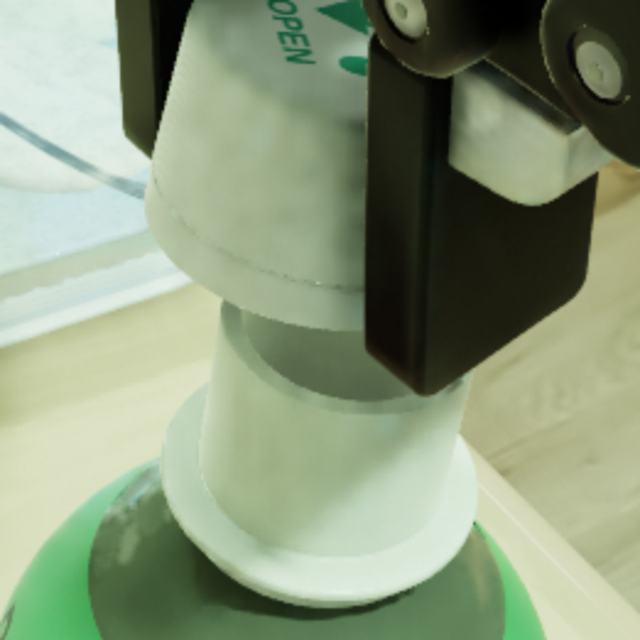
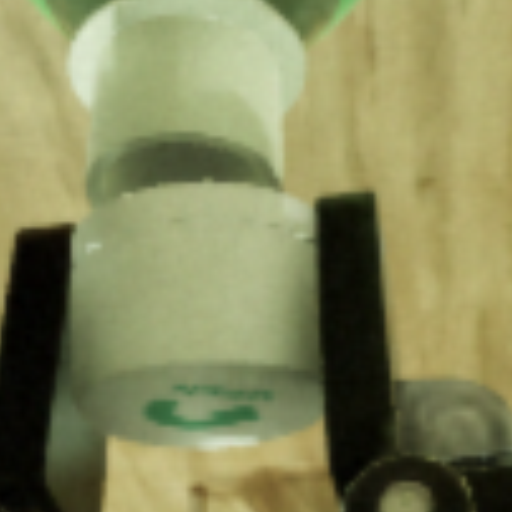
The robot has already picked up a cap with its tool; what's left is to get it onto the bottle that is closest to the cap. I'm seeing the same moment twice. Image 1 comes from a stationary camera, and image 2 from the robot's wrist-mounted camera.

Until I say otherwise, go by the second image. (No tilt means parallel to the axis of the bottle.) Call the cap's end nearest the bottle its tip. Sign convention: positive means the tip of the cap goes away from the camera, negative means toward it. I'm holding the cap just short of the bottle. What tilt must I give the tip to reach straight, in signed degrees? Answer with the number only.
6
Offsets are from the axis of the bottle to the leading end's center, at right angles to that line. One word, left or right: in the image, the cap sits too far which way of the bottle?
right
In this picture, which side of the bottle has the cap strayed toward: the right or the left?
It has strayed toward the right.
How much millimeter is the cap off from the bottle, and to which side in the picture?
2.3 mm to the right
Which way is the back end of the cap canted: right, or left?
It's canted right.
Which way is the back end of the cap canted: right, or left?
It's canted right.
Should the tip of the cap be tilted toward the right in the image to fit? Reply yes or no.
yes
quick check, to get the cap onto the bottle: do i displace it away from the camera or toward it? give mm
away from the camera, 5.4 mm
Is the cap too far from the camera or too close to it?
Too close to the camera, by 5.4 mm.
